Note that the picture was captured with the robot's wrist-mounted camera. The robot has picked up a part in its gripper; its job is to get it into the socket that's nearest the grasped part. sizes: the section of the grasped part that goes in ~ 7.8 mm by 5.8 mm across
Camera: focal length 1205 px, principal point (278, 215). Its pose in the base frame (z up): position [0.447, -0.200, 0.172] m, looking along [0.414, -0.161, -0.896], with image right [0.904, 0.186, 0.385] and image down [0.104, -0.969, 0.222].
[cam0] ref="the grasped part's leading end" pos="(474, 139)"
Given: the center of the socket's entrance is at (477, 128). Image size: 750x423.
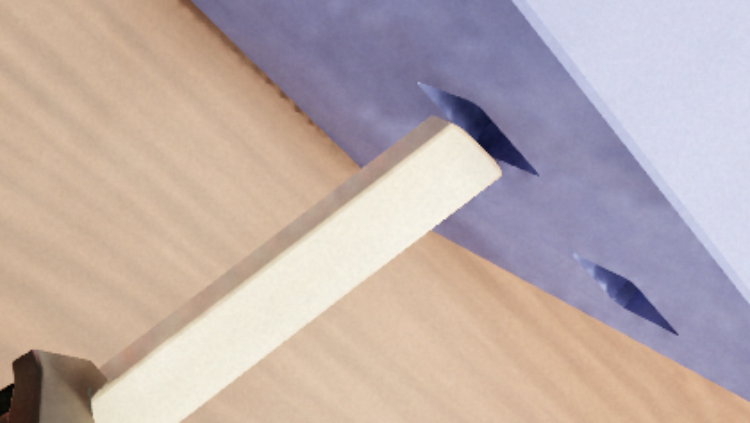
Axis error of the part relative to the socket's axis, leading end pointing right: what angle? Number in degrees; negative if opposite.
13
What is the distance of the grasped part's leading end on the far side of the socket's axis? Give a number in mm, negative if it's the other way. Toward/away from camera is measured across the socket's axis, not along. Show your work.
Leading end at (474, 139), socket at (477, 128)
Gap along the axis ≈ 2.1 mm
Pushed straight in, it lands at (487, 122)
Its miss has a component of 10.9 px closer to the camera
Scale that way ≈ 2.39 px/mm
Offset = 10.9 / 2.39 = 4.6 mm
Answer: -4.6
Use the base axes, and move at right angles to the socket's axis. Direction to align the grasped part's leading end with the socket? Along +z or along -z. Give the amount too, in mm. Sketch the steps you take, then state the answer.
Move right ≈ -0.4 mm, along [0.73, -0.44, 0.51]
Move farther from the camera ≈ 4.6 mm, along [0.44, -0.27, -0.86]
z: -0.4 × 0.51 + 4.6 × -0.86 = -4.2 mm
Answer: -z, 4.2 mm
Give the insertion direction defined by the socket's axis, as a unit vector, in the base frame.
[0.51, 0.86, 0.00]
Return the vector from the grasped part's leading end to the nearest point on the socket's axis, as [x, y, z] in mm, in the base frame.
[1.7, -1.0, -4.1]
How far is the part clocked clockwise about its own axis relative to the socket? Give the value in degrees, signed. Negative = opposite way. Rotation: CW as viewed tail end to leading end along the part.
-14
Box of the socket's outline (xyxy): [414, 80, 542, 178]
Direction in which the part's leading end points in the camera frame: [0.79, -0.62, 0.06]
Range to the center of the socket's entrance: 12.4 cm
